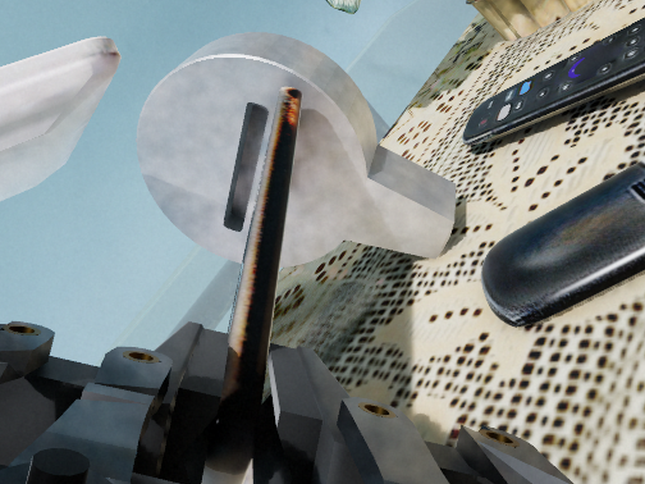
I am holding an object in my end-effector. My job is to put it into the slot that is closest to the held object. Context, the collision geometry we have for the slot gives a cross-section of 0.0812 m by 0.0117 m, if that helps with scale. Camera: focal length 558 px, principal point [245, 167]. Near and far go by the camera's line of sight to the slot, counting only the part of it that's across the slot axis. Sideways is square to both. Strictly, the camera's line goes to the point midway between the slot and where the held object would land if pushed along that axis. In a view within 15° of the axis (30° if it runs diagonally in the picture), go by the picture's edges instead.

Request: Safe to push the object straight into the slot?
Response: Not yet. Swing the object's back end 12° to the left, pivoting on its leading end. Shift the object 8.0 mm to the left and 25.2 mm away from the viewer. Then guide it straight in.
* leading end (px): [276, 150]
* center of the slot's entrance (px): [244, 171]
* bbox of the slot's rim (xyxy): [223, 102, 267, 231]
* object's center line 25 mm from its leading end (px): [270, 181]
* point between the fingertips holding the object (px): [240, 381]
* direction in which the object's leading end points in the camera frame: [0.15, -0.59, 0.79]
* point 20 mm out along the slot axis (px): [231, 191]
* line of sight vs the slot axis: 36°
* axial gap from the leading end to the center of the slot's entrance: 5.1 mm
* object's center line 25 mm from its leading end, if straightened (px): [261, 176]
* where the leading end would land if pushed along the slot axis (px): [279, 146]
